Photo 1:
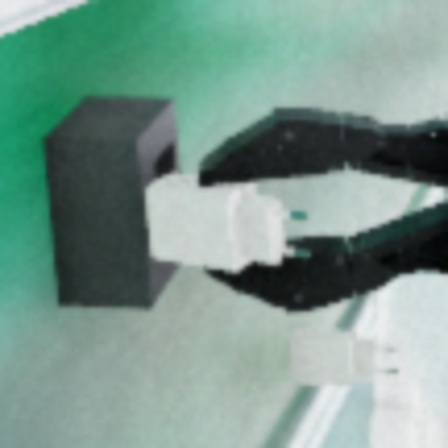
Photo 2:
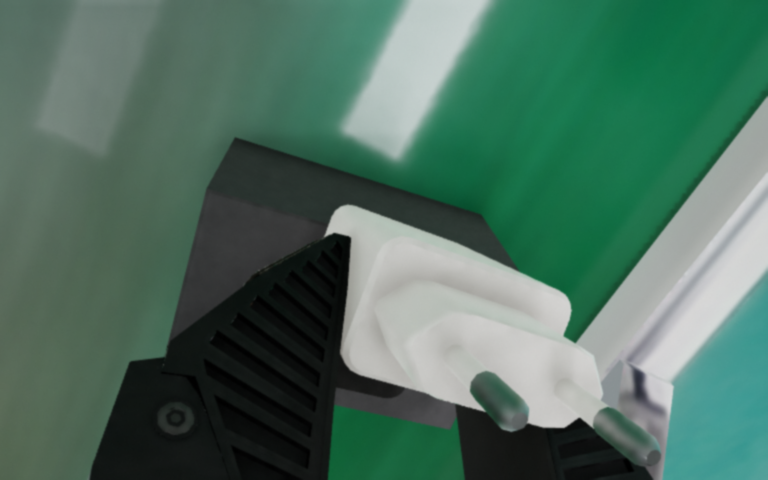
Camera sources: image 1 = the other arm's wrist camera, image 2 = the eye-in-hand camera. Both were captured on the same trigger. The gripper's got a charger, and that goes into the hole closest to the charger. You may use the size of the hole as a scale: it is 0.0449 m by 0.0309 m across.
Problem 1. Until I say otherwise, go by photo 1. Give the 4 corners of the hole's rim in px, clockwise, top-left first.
[173, 138], [179, 216], [160, 242], [154, 161]
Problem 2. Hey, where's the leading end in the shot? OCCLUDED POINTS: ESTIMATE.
[161, 215]
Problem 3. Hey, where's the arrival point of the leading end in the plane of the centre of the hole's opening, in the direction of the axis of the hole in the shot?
[146, 214]
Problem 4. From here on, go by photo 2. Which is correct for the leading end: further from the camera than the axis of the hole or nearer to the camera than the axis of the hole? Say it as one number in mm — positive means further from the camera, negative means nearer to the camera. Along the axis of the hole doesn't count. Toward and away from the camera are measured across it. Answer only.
-28.2
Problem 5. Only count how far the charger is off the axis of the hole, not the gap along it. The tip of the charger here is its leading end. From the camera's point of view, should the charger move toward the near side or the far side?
Toward the far side.
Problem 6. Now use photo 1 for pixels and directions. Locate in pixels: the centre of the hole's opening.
[167, 189]
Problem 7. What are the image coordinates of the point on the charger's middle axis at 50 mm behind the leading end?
[242, 226]
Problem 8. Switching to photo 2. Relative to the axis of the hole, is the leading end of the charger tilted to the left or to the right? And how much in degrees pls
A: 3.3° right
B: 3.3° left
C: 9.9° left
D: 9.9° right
C
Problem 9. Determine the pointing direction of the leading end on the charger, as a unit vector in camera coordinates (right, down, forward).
[-0.24, -0.16, 0.96]
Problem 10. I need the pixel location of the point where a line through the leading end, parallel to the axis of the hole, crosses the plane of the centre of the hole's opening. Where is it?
[386, 255]
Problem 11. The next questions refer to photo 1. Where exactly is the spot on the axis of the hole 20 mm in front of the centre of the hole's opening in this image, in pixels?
[202, 190]
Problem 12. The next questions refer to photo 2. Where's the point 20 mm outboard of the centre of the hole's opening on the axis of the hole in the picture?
[350, 390]
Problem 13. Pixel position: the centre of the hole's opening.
[347, 346]
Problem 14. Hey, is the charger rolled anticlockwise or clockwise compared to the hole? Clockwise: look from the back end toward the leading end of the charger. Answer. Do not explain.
clockwise
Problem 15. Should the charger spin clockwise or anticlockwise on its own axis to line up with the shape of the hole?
anticlockwise
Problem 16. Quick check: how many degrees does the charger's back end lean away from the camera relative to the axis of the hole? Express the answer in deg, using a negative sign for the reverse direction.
-13.9
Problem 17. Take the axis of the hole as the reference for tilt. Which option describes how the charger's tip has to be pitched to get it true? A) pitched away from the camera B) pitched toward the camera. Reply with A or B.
B
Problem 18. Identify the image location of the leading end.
[389, 268]
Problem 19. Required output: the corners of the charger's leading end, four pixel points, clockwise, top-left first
[337, 199], [470, 247], [437, 332], [303, 291]
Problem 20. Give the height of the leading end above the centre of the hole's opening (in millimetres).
8.2 mm
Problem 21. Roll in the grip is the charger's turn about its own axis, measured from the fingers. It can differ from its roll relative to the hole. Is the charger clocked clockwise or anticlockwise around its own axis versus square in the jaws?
anticlockwise
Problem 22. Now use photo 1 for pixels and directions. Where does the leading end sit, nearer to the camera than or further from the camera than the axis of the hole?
nearer
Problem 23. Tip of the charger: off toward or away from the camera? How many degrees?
Away, 16.4°
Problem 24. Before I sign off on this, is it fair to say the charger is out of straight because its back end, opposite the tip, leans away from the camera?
No
